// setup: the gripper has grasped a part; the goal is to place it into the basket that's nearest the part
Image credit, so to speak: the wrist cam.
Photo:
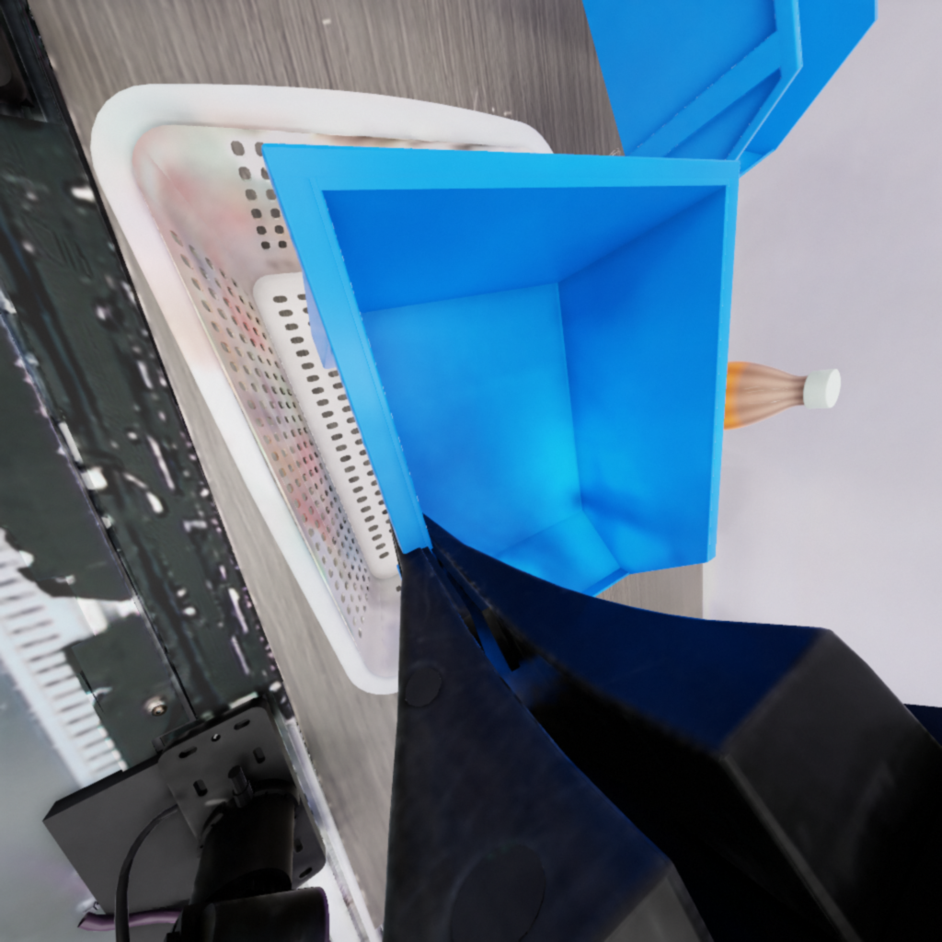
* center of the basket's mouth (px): [464, 415]
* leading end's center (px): [486, 439]
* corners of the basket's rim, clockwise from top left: [87, 109], [547, 144], [613, 535], [377, 696]
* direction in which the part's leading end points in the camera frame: [-0.43, -0.22, 0.88]
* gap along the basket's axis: 13 mm
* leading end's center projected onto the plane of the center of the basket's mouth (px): [477, 439]
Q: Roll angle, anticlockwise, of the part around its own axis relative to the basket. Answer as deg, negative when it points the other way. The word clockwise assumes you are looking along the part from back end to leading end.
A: -1
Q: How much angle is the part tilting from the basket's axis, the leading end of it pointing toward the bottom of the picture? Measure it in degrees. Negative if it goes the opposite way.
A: -5
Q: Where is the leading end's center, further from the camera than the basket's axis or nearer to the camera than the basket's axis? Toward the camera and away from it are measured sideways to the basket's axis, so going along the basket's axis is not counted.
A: further
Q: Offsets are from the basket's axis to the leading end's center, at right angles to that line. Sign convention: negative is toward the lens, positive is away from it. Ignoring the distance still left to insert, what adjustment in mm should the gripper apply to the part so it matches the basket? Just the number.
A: -11
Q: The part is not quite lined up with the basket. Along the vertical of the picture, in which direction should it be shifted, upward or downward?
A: Upward
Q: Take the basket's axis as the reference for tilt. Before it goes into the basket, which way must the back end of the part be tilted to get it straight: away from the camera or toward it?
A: The back end must be tilted 2° away from the camera.
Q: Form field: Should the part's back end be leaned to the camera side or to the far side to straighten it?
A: The back end should be leaned 2° to the far side.
